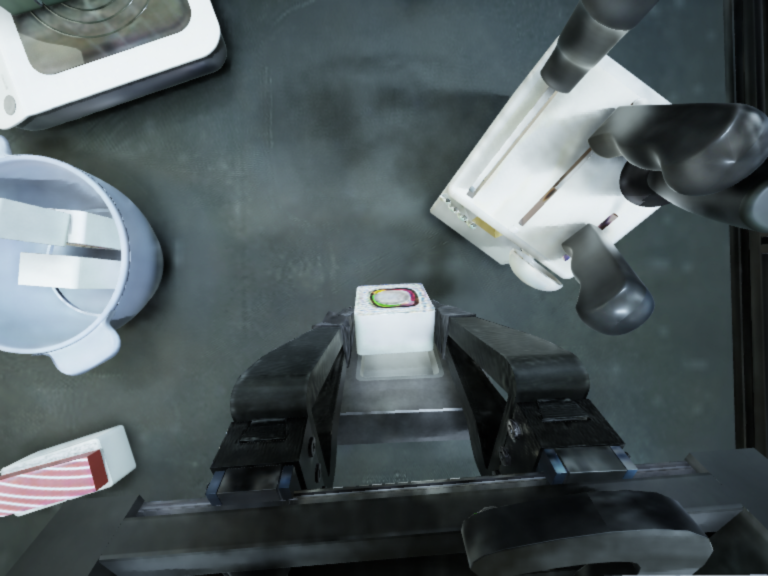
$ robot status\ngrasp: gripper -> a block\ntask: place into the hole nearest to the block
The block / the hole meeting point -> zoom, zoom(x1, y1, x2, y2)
zoom(310, 260, 470, 420)
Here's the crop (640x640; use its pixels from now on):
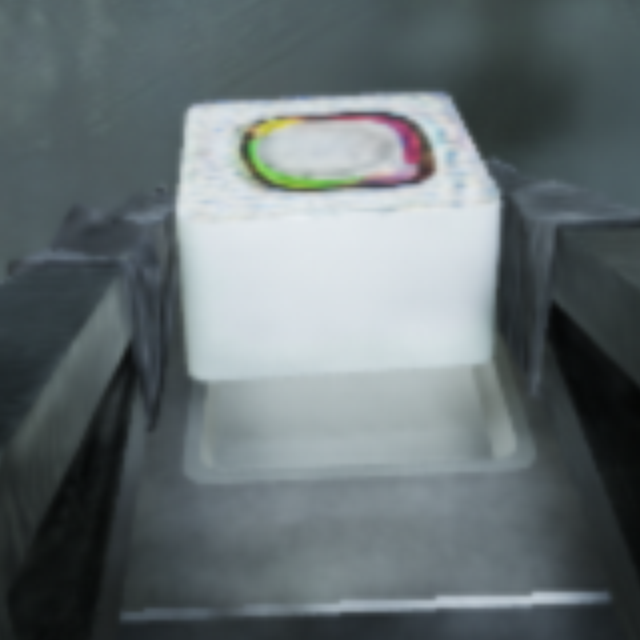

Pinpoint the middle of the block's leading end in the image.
[330, 293]

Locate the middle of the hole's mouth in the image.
[350, 365]

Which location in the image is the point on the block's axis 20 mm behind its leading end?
[328, 160]

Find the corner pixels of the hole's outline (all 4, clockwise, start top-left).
[213, 291], [469, 282], [523, 458], [199, 471]

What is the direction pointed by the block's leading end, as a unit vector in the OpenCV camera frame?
[0.02, 0.92, 0.39]

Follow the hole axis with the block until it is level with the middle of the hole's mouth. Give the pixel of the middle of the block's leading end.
[331, 358]

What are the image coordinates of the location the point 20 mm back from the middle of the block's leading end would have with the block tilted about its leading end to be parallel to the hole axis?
[328, 162]

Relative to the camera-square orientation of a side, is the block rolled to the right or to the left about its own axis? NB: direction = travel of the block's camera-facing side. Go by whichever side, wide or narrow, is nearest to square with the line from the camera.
right

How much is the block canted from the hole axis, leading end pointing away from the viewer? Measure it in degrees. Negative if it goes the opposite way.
-1

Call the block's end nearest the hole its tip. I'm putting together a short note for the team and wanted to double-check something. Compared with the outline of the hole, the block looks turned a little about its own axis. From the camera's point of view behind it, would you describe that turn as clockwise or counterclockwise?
Counterclockwise

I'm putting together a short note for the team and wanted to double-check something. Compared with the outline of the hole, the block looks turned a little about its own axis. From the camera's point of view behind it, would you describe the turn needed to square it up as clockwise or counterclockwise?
Clockwise

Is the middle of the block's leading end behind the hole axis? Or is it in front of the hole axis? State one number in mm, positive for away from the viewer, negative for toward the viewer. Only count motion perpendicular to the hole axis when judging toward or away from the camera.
+1.6

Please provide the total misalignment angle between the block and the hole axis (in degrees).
1 degree
